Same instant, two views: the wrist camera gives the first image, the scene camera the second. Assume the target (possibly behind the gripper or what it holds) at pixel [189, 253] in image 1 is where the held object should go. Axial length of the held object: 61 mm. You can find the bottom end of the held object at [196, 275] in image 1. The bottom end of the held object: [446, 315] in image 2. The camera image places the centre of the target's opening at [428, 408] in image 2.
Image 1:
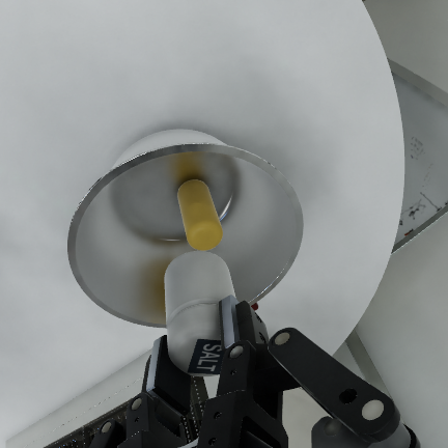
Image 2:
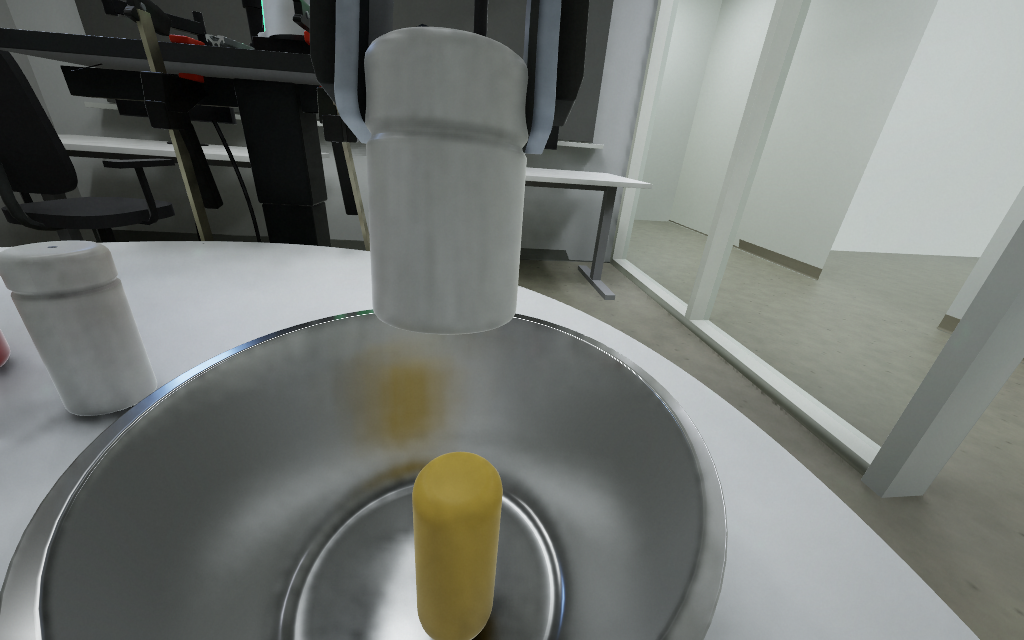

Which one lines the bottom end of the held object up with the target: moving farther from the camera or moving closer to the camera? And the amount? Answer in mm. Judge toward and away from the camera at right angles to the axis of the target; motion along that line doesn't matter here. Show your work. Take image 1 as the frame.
Image 1: leading end at [196, 275], target at [189, 253]
Image 2: leading end at [446, 315], target at [428, 408]
Let g be the gap along the axis, d the offset away from image 1's camera, and s the offset to the right in image 1
s ≈ 1.4 mm
In image 1 it looks 13.0 mm out along the axis: 0.68 g + 0.73 d = 13.0
In image 2 it looks 24.1 mm out along the axis: 0.79 g - 0.49 d - 0.36 s = 24.1
Solving: g = 26.7 mm, d = -7.1 mm
Answer: farther, 7.1 mm
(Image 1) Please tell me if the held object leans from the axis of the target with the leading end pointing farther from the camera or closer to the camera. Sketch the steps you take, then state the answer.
If it were straight, the held object would be seen about 46° from end-on
It's seen about 39° from end-on
Its back end leans 46 - 39 = 7° closer to the camera, so its leading end points farther from the camera
Answer: farther
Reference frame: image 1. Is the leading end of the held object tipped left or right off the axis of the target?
right
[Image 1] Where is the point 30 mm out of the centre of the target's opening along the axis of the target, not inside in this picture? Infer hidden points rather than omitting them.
[197, 288]
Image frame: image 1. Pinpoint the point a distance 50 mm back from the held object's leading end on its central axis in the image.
[206, 341]
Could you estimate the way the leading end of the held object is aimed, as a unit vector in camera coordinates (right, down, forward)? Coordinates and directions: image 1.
[-0.21, -0.53, 0.82]
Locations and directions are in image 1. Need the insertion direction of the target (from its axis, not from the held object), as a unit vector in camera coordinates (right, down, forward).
[-0.28, -0.62, 0.74]
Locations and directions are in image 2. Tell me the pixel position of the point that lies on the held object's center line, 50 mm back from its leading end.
[449, 106]
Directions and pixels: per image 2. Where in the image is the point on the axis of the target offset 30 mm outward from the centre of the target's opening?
[426, 310]
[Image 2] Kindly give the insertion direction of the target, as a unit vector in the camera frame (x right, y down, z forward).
[-0.07, 0.91, 0.41]
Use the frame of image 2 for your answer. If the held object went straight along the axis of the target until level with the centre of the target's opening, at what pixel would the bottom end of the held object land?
[446, 397]
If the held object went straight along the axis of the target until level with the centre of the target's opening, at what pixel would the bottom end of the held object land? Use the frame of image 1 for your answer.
[189, 244]
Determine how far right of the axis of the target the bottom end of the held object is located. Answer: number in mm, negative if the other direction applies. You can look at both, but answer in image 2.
5.1
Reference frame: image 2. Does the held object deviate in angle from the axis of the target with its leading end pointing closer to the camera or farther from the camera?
closer
